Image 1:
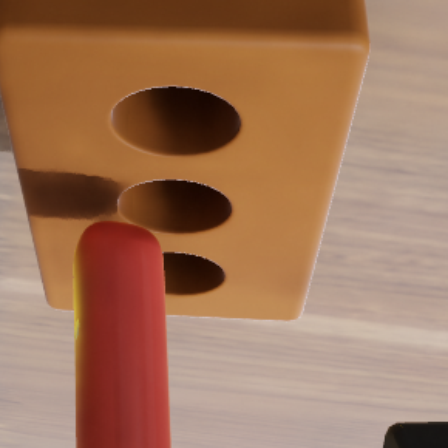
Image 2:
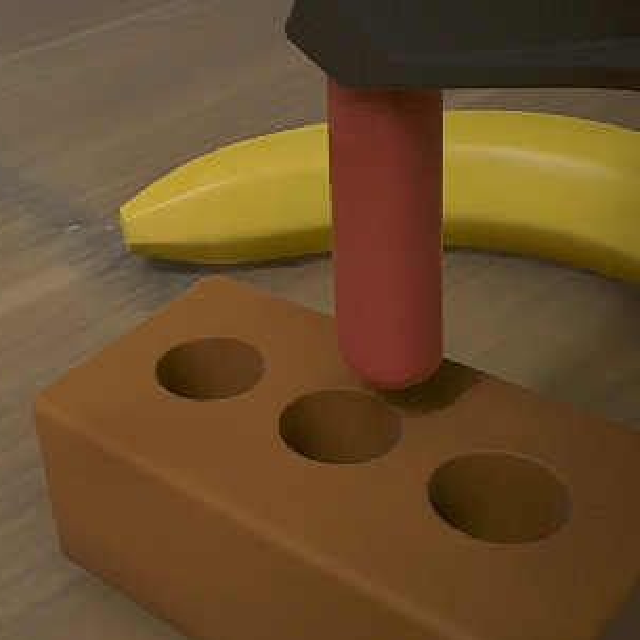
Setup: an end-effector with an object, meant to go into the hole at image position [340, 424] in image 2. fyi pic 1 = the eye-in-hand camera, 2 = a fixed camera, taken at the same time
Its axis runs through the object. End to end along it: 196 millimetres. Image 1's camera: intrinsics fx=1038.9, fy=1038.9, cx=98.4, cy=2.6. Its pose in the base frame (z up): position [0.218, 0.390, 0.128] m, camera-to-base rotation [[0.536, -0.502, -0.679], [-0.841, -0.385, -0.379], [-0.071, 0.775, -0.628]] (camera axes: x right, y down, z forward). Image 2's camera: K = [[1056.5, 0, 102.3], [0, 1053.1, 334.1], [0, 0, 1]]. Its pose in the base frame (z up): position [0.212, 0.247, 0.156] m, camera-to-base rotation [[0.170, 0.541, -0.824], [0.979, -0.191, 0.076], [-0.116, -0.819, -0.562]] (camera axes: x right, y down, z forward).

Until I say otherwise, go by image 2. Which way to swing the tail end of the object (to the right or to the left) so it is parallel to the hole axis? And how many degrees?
0 deg
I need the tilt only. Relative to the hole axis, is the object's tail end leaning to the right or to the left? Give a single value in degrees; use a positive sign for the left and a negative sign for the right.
0
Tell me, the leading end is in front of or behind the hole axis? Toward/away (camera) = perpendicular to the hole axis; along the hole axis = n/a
behind
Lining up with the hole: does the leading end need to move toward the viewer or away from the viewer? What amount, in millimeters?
toward, 6.5 mm
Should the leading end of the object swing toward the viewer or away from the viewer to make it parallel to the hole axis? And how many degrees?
toward, 1 deg
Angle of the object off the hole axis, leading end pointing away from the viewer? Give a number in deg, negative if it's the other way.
1
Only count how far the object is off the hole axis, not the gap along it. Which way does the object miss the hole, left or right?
right
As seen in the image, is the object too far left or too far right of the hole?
Too far right
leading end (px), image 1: (117, 229)
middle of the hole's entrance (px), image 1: (174, 208)
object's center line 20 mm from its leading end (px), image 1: (110, 343)
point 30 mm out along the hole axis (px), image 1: (169, 378)
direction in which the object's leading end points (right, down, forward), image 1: [0.06, -0.77, 0.64]
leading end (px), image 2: (388, 373)
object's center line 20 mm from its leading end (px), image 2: (394, 271)
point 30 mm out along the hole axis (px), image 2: (342, 270)
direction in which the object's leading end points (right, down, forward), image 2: [0.11, 0.81, 0.58]
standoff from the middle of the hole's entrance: 6.1 mm
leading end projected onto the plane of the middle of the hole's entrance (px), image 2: (387, 402)
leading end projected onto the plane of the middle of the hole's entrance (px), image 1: (119, 197)
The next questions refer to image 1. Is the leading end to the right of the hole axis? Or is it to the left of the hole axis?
left
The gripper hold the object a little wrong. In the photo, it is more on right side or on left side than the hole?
Left side
